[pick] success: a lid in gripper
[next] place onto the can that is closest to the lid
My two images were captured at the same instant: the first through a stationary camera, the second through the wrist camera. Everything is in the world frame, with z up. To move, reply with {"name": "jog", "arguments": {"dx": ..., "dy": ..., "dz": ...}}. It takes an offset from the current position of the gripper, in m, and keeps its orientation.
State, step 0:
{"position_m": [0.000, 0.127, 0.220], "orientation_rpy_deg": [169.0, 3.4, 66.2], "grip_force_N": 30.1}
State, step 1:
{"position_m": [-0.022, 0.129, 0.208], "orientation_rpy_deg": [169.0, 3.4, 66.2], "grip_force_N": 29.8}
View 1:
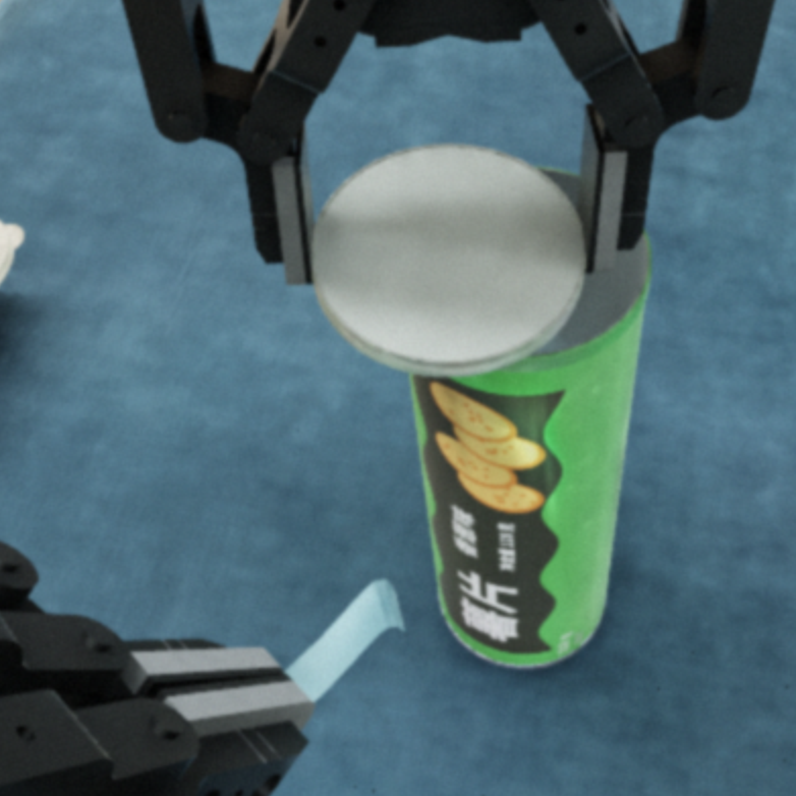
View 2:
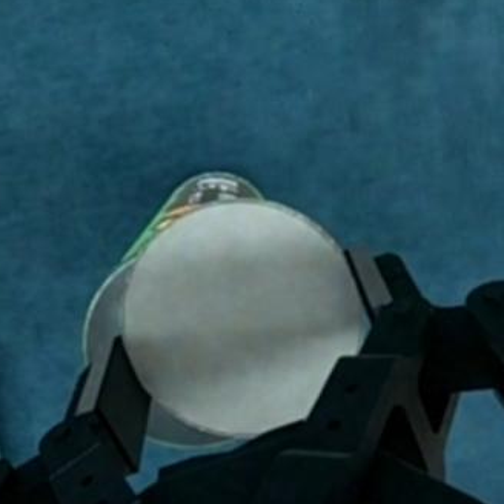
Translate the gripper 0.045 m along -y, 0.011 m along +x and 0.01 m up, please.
{"name": "jog", "arguments": {"dx": 0.011, "dy": -0.045, "dz": 0.010}}

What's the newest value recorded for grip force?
29.8 N
